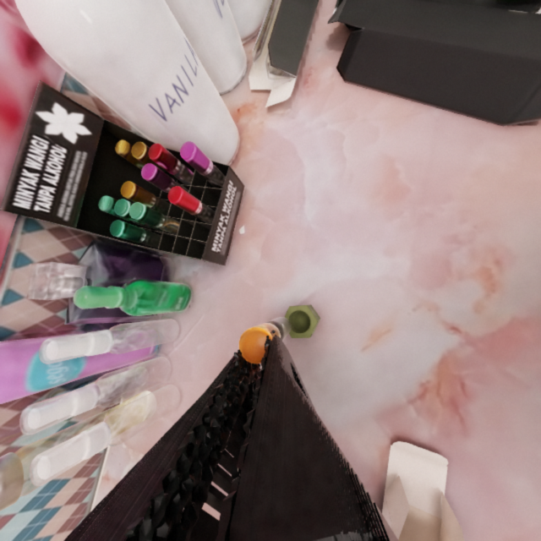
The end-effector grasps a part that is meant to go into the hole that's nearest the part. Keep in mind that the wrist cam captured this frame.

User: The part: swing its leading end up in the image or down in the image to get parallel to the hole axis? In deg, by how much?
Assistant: up, 0.9°
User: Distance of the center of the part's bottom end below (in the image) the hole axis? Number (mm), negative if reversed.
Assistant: 3
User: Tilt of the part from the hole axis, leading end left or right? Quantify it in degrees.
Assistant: left, 6.8°
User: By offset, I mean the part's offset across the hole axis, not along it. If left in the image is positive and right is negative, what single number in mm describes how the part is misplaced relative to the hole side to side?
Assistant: +13 mm
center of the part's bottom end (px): (282, 326)
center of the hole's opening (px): (299, 321)
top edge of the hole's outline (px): (299, 310)
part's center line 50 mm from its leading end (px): (270, 334)
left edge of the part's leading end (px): (272, 326)
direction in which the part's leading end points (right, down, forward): [0.20, 0.16, 0.97]
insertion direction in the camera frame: [0.31, 0.14, 0.94]
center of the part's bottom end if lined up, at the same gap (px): (296, 323)
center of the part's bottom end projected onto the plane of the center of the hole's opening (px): (285, 324)
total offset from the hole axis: 13 mm
